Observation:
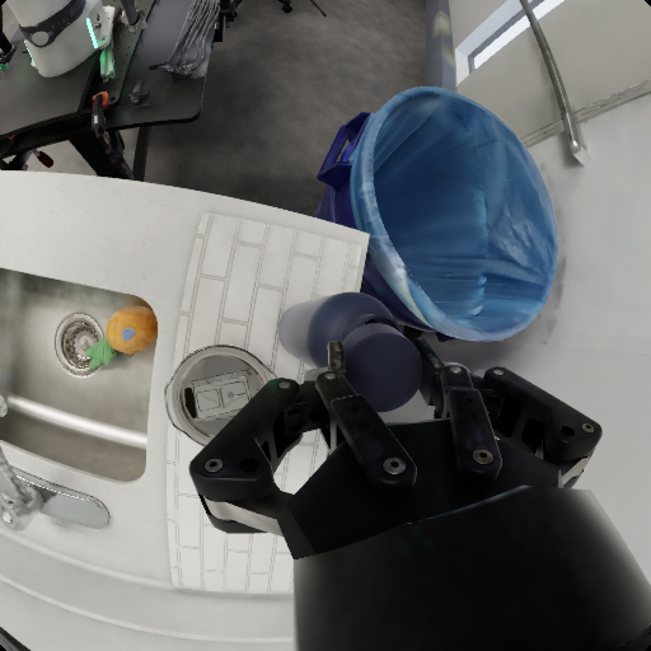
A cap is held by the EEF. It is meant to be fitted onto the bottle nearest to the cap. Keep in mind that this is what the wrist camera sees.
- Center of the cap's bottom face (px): (374, 358)
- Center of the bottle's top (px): (379, 342)
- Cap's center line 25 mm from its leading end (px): (382, 373)
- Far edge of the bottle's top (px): (403, 347)
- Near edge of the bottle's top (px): (353, 336)
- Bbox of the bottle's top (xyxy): [353, 313, 404, 370]
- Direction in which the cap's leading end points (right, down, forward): [-0.02, -0.19, 0.98]
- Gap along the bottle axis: 17 mm
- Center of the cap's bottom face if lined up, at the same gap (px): (392, 344)
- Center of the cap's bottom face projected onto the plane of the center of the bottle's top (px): (362, 355)
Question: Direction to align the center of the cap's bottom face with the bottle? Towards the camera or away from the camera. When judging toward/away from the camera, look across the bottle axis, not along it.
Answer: Away
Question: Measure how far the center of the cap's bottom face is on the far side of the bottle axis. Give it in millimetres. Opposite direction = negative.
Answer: -10
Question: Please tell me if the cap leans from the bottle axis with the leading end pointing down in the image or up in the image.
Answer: Up
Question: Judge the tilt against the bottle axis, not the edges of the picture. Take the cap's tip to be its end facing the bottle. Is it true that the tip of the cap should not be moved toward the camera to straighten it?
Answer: No
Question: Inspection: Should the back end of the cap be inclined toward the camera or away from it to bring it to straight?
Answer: The back end should be inclined 13° away from the camera.
